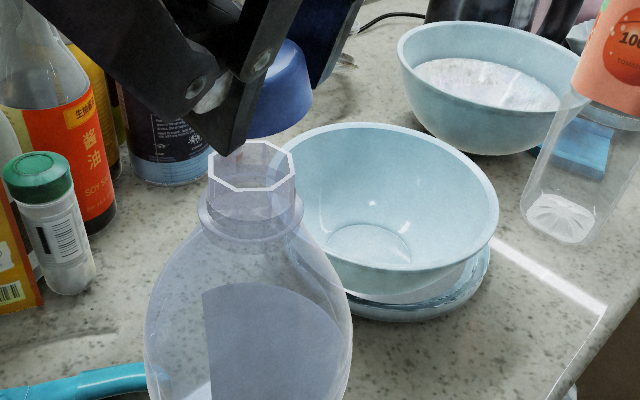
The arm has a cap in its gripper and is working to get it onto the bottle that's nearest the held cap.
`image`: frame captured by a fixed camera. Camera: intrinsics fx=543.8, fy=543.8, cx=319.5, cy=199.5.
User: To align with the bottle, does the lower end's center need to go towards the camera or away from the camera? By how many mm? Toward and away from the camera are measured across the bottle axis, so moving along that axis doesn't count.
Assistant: towards, 10.8 mm

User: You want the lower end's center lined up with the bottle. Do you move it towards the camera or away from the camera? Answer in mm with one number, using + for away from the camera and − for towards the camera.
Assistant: -10.8

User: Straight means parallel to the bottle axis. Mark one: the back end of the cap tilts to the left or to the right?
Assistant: left

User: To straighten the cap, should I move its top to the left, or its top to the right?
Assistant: Top to the right

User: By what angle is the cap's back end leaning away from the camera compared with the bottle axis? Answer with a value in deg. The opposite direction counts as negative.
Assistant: -4

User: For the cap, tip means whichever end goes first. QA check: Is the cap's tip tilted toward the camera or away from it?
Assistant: The tip is tilted 4° away from the camera.

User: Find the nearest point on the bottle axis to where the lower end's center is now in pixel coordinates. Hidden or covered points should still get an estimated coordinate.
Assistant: x=251, y=125

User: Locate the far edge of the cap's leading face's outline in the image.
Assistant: x=258, y=76

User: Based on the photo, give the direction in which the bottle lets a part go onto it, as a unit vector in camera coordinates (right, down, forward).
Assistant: [-0.08, 0.76, 0.64]

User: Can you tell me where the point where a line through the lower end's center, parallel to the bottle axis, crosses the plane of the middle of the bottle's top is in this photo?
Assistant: x=258, y=143

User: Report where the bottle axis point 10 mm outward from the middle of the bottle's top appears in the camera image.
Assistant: x=251, y=135

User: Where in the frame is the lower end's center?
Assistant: x=259, y=105
